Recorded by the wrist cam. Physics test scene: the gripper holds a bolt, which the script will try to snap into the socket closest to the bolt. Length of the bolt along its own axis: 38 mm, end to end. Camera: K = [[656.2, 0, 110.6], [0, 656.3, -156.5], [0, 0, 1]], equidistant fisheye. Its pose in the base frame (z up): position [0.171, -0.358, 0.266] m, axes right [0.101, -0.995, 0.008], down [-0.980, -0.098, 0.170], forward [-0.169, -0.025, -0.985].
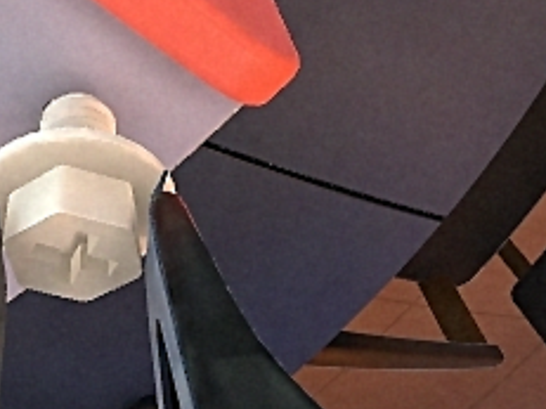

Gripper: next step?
Swing the bolt's tail end 3.1° toward the camera, pivoting on its leading end. Move the bolt 4 mm away from the camera. Then guide it straight in.

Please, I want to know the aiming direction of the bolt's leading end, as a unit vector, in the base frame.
[0.05, 0.02, -1.00]

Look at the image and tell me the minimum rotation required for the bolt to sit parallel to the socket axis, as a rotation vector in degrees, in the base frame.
[-1, 3, 0]

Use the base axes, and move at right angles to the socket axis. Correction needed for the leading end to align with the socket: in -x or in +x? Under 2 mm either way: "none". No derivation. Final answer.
-x

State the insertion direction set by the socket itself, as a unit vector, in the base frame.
[0.00, 0.00, -1.00]
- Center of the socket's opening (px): (75, 126)
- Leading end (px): (76, 116)
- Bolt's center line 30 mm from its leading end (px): (72, 224)
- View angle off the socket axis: 34.6°
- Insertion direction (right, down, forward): [-0.01, -0.17, 0.99]
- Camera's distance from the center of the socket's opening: 13.6 cm
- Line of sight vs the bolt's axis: 36.8°
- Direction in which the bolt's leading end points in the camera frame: [-0.02, -0.22, 0.97]
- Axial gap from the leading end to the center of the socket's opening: 2 mm
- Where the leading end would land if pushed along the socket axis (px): (76, 111)
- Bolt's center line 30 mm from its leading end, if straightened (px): (69, 217)
